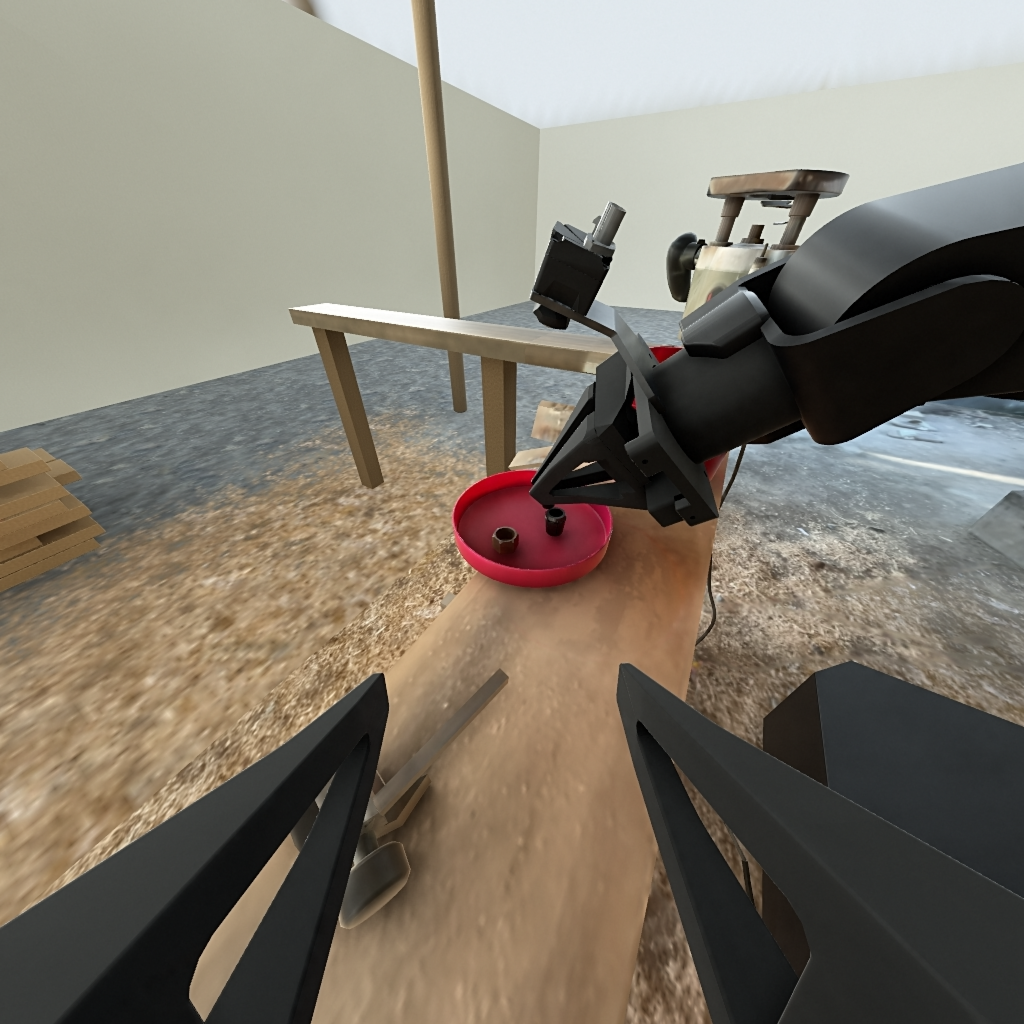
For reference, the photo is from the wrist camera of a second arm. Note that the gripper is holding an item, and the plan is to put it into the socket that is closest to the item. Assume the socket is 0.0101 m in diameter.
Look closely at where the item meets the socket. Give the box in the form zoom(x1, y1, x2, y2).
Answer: zoom(500, 450, 600, 550)
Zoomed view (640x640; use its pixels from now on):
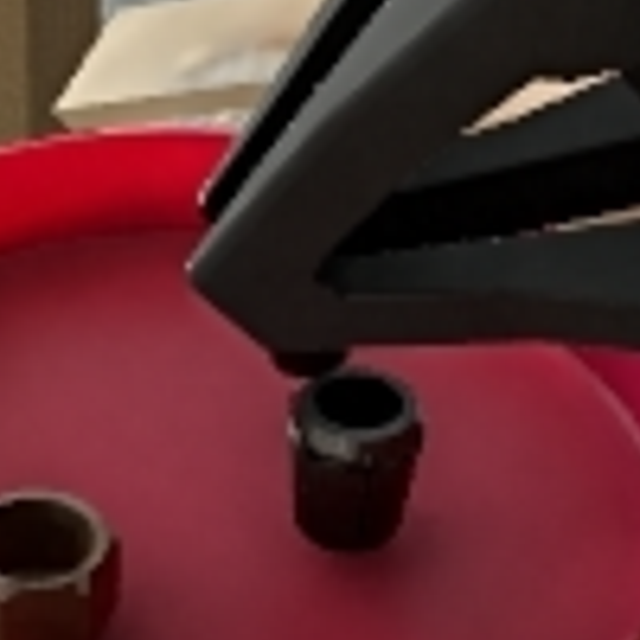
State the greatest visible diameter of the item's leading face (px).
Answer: 83 px
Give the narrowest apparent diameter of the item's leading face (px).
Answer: 59 px
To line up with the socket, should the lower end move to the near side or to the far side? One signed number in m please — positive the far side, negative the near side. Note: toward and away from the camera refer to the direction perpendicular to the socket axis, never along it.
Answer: -0.0058
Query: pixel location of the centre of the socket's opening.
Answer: [358, 402]
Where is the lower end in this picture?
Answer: [311, 350]
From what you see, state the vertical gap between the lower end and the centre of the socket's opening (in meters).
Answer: 0.0024 m
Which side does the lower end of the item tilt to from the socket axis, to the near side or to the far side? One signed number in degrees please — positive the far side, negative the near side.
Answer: +11
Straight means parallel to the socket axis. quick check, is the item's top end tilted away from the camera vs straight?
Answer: no
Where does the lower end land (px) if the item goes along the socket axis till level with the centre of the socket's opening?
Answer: [309, 366]
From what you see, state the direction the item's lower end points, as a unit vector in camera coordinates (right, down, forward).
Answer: [0.24, 0.65, 0.72]
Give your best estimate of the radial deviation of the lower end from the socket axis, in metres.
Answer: 0.0084 m
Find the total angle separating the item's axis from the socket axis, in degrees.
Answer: 17°
